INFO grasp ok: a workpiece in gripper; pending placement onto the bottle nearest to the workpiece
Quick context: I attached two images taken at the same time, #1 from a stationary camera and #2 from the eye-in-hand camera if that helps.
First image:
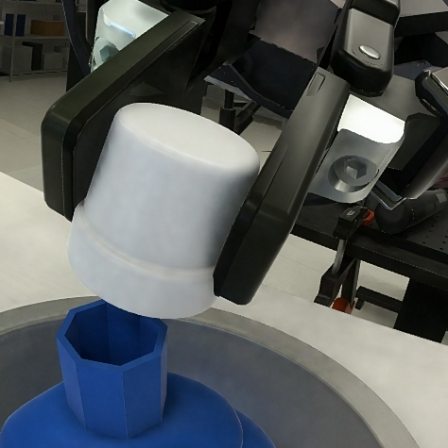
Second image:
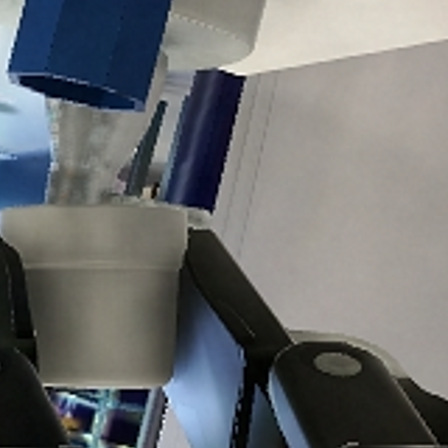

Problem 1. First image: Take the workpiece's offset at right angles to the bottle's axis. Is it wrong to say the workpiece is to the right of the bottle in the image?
No
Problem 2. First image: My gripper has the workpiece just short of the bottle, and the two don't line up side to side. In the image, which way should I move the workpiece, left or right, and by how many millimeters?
Left, 5.5 mm
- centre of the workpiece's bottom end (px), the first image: [145, 263]
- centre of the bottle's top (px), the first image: [112, 331]
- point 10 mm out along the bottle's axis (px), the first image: [111, 285]
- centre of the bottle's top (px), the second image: [76, 93]
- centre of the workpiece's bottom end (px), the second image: [90, 211]
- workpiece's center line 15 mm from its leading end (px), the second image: [90, 323]
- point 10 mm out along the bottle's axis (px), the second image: [58, 164]
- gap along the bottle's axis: 15.2 mm
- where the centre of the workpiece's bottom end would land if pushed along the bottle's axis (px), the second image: [117, 102]
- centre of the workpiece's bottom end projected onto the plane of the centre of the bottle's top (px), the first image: [143, 336]
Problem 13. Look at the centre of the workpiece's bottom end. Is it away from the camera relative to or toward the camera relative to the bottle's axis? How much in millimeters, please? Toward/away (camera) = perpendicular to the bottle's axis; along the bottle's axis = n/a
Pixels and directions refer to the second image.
0.4 mm toward
